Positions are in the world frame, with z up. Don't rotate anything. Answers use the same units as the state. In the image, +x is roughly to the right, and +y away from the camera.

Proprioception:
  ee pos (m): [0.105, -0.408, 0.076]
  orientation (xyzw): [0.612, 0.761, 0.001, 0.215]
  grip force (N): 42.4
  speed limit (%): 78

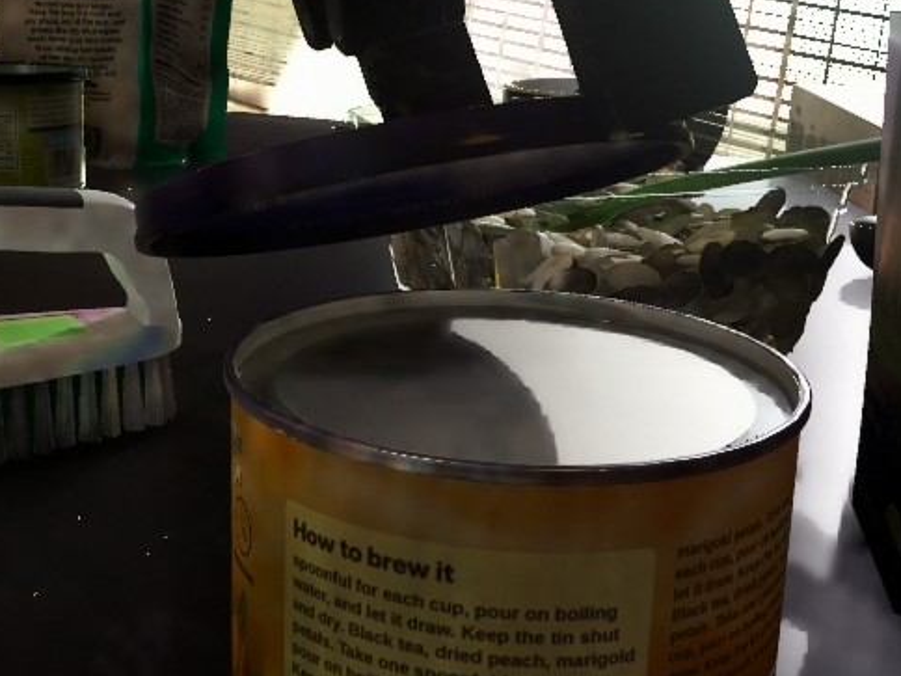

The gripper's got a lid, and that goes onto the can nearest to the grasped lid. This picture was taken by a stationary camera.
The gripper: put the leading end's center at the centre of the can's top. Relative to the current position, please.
[0.013, -0.019, -0.019]
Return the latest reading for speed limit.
78%
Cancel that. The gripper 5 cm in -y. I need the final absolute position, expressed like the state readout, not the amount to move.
[0.105, -0.458, 0.076]
